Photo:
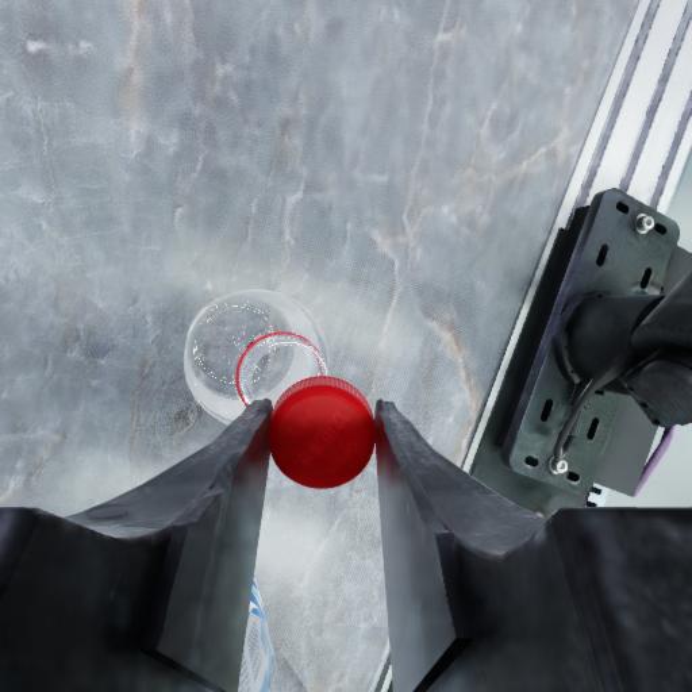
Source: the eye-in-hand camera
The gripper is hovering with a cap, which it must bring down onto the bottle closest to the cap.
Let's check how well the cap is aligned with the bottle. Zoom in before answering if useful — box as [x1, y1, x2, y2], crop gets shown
[170, 290, 430, 550]
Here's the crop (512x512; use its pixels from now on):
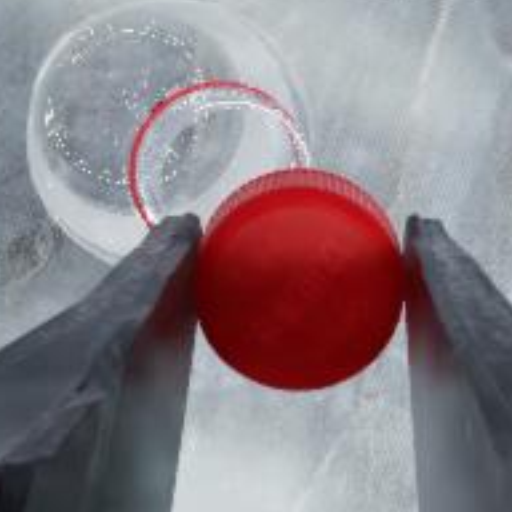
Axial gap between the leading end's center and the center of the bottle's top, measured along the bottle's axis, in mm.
Can't tell exactly when looking along the axis: probably 0 to 14 mm. A side view would help.
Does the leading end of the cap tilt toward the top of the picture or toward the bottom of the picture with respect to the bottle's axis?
up
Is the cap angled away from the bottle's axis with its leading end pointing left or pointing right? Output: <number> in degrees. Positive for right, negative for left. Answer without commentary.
+14
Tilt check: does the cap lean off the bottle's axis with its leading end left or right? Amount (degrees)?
14° right
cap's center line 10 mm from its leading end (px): x=299, y=291
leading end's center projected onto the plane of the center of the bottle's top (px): x=282, y=252
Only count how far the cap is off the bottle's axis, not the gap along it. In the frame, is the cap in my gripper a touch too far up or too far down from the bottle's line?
down
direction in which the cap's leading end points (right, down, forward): [-0.04, -0.15, 0.99]
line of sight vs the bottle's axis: 13°
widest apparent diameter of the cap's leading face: 206 px
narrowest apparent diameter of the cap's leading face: 197 px
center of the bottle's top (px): x=232, y=180
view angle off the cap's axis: 17°
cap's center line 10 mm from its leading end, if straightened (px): x=317, y=284
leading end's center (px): x=299, y=268
